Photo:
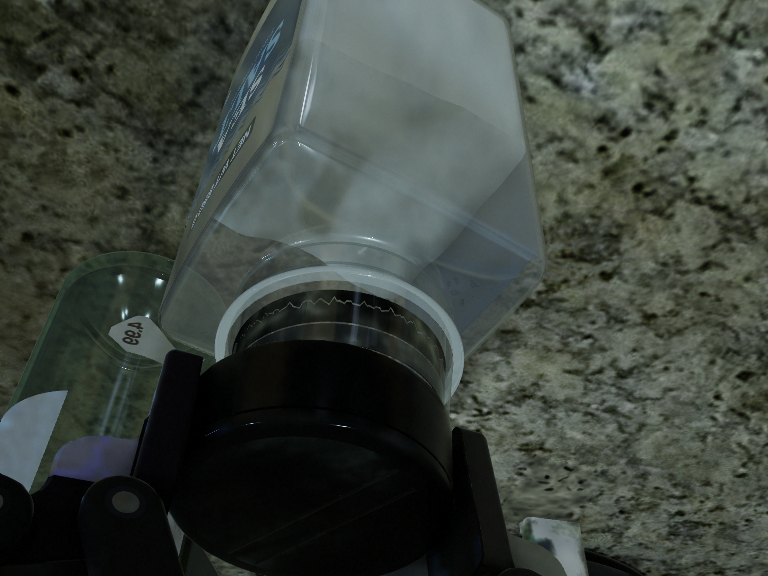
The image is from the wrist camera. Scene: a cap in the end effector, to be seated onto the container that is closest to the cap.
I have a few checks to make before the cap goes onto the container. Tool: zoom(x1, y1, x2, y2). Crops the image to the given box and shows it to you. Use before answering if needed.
zoom(120, 166, 530, 576)
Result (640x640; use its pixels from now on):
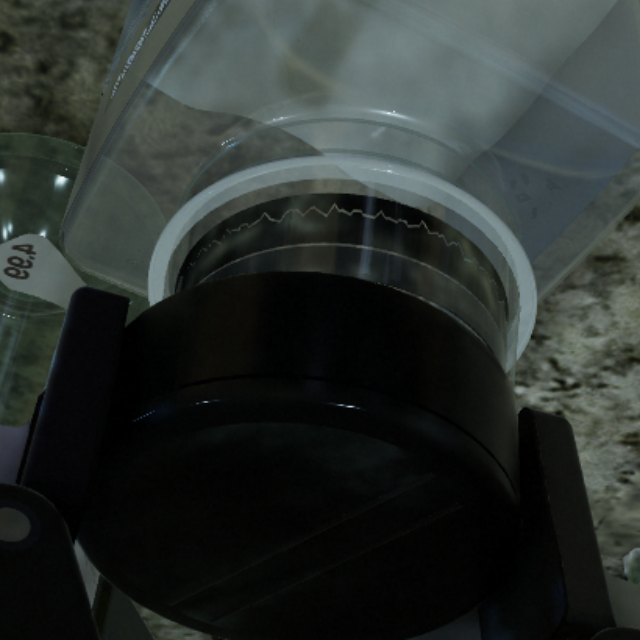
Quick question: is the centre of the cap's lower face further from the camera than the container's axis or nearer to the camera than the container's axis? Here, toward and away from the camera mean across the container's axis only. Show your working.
Leading end at [308, 412], container at [334, 393]
Gap along the axis ≈ 5.3 mm
Pushed straight on, it lands at [311, 381]
Its miss has a component of 10.5 px nearer to the camera
Scale that way ≈ 4.69 px/mm
Offset = 10.5 / 4.69 = 2.2 mm
Answer: nearer
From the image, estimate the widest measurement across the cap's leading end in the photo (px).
420 px
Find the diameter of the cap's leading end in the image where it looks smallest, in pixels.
259 px
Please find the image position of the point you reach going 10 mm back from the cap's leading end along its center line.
[301, 476]
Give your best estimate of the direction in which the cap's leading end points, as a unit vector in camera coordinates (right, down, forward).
[0.04, -0.68, 0.73]
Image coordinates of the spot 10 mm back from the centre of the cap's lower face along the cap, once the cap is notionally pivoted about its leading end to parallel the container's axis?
[301, 476]
